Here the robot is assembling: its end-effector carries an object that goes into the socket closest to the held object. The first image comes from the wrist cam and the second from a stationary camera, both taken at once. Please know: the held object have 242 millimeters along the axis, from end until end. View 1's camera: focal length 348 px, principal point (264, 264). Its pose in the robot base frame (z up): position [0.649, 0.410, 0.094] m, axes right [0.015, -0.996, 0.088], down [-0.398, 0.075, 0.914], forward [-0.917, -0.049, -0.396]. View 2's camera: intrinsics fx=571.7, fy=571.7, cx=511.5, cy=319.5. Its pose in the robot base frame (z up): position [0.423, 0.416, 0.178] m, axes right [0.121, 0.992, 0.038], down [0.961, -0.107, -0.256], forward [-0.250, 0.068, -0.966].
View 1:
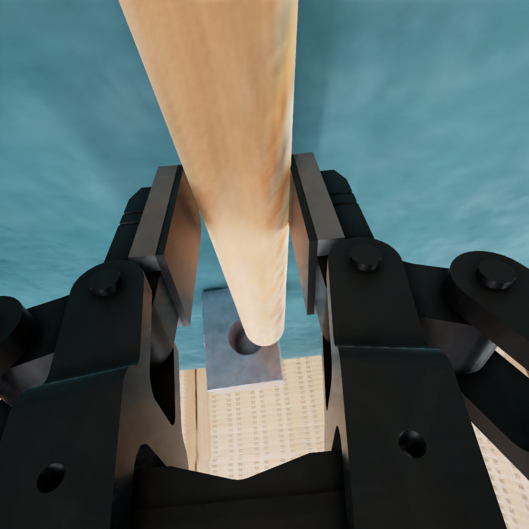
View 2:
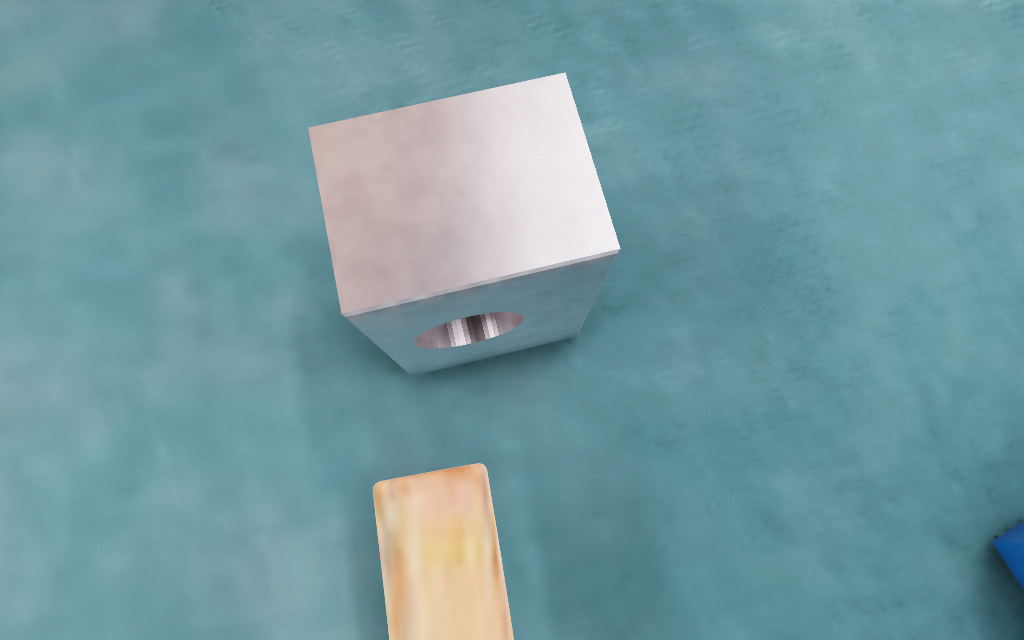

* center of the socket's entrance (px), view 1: (246, 335)
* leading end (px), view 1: (264, 326)
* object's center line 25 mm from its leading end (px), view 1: (262, 316)
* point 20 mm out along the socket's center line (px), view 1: (242, 330)
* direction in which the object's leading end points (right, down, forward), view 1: [0.04, 0.41, 0.91]
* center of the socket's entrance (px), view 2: (470, 331)
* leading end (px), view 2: (429, 472)
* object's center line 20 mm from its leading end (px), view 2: (442, 563)
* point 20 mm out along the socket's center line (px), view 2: (488, 409)
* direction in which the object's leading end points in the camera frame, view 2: [-0.17, -0.96, 0.23]
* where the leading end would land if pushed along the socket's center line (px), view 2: (403, 344)
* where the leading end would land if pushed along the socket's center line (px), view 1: (268, 335)
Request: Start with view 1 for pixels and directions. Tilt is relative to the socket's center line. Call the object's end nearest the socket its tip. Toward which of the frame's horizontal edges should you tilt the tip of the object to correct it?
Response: Toward the top edge
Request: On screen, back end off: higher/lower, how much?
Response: Higher, 2°
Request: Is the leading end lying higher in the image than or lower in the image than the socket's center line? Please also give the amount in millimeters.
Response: 0.5 mm lower
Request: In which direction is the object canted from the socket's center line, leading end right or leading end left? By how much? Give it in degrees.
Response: 4° left
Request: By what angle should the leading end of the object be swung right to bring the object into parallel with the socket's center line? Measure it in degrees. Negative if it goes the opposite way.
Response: 4
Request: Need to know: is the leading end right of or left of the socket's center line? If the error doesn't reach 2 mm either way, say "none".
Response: right
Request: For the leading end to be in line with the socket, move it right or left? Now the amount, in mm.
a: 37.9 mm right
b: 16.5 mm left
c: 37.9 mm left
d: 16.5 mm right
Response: b
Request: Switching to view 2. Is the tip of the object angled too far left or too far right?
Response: Too far right
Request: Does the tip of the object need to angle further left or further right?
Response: Further left
